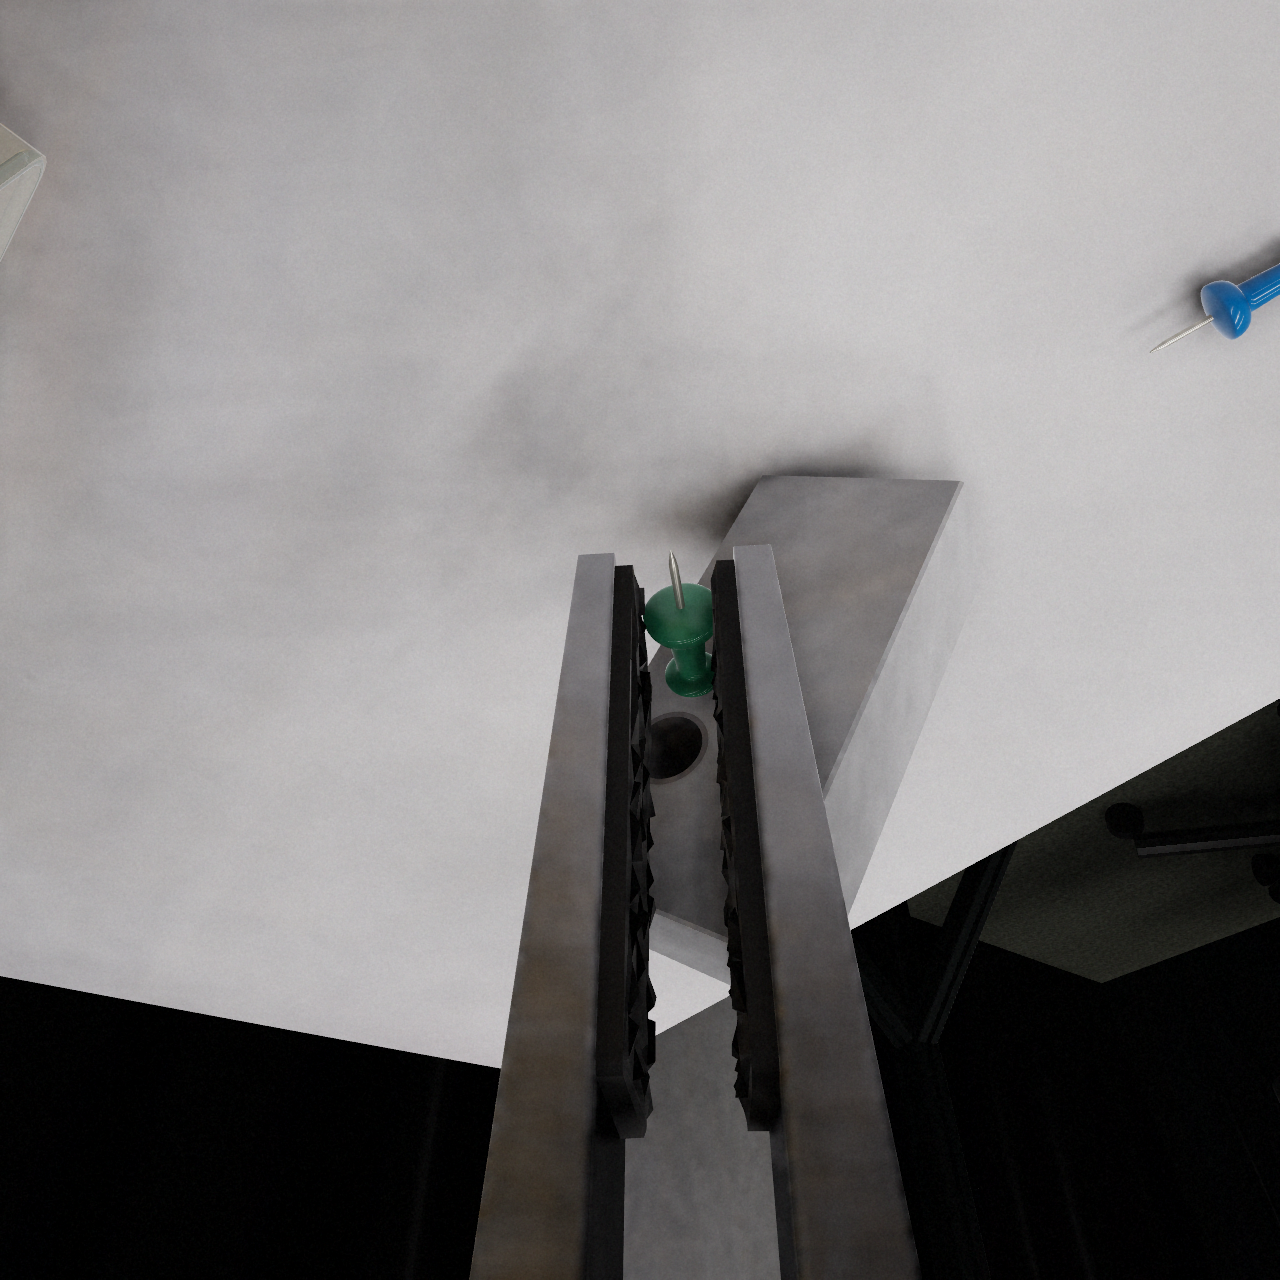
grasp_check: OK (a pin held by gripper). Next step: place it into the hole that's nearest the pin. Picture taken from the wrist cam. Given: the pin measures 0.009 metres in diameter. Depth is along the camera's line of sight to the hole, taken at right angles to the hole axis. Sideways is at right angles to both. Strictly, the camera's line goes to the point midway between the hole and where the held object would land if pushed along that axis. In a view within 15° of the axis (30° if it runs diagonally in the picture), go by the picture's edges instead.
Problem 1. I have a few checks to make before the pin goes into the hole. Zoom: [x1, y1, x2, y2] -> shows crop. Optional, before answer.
[450, 440, 880, 870]
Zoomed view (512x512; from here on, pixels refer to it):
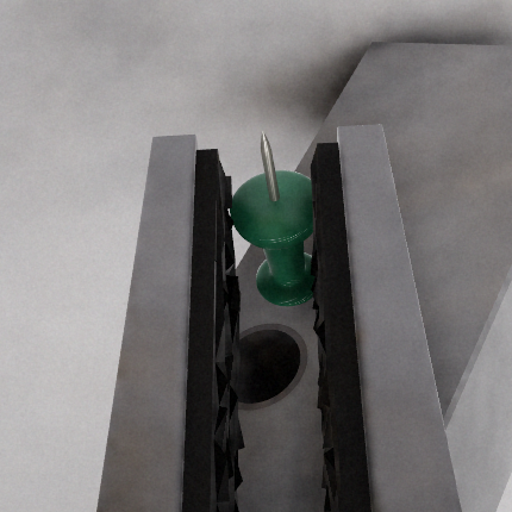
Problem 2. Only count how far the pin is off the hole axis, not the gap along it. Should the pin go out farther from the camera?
Yes
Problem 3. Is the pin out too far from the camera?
No
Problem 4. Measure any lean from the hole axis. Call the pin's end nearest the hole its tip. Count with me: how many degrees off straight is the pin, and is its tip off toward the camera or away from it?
9 degrees, away from the camera.
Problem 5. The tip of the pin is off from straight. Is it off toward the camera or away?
away
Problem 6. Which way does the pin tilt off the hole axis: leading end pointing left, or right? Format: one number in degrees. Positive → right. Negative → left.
-11
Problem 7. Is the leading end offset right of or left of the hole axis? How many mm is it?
7.9 mm right
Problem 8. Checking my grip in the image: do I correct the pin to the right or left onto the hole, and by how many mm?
Left, 7.9 mm
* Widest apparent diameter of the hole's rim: 87 px
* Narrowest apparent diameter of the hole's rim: 66 px
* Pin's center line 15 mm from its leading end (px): (271, 184)
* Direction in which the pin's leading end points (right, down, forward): [0.16, 0.63, 0.76]
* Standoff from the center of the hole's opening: 14.8 mm
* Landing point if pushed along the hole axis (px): (334, 358)
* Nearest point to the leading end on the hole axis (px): (209, 291)
